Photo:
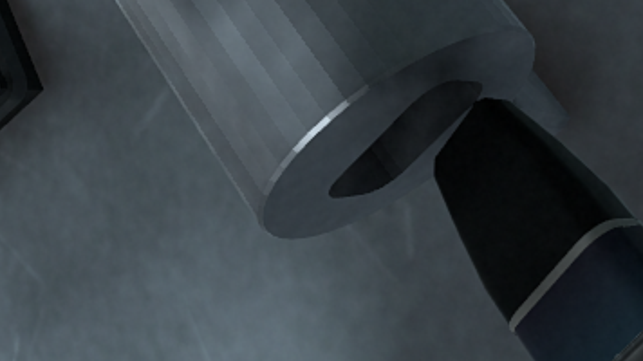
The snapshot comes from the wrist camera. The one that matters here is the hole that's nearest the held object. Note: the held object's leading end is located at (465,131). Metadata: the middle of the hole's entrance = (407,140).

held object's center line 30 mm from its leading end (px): (588,293)
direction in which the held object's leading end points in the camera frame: [-0.55, -0.68, 0.49]
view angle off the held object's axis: 60°
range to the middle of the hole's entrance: 12.1 cm
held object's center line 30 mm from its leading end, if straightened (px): (593,301)
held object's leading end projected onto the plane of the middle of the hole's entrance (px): (454,116)

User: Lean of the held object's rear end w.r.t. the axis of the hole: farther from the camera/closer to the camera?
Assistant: closer

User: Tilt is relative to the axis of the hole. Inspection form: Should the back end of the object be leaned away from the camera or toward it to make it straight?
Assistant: The back end should be leaned 13° away from the camera.

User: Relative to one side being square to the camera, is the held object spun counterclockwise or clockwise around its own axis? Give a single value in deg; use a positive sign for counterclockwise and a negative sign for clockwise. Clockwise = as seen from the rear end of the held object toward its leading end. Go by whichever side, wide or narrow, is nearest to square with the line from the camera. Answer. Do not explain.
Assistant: +30

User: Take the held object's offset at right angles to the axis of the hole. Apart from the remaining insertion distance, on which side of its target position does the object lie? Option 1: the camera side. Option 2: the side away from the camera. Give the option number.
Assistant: 2

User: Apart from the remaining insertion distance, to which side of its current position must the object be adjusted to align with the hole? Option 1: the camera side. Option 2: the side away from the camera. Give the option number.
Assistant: 1

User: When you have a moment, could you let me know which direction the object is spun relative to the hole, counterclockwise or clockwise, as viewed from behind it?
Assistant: Counterclockwise

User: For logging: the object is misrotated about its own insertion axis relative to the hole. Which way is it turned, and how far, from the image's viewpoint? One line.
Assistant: counterclockwise 7 degrees

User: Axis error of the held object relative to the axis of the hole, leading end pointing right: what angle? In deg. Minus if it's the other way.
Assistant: 0

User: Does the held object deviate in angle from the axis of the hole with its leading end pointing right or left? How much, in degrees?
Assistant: 0°
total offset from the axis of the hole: 0.0083 m
